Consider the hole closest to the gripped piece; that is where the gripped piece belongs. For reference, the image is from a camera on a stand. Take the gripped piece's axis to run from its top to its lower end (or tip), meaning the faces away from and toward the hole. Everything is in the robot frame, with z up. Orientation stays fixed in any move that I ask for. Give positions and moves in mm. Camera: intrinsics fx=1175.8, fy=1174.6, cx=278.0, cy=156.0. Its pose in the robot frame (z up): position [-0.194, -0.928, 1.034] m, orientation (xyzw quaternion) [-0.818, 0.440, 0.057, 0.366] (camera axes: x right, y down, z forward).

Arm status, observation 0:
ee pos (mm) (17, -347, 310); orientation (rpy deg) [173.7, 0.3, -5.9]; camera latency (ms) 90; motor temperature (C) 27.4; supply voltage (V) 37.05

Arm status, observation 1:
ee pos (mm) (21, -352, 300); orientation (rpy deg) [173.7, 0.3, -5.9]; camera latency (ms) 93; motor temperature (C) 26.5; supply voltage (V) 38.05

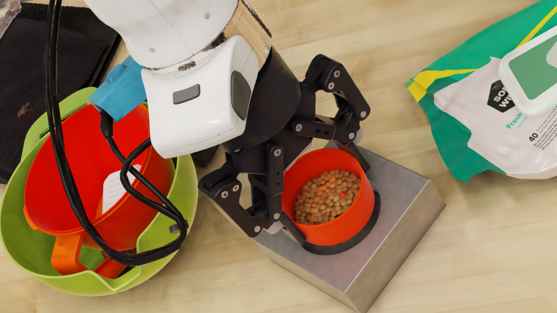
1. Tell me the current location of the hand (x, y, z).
(21, -352, 300)
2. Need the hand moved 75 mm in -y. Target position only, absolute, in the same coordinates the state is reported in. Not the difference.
(21, -427, 300)
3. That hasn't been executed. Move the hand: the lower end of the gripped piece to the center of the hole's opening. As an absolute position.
(19, -353, 294)
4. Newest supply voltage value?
38.05 V
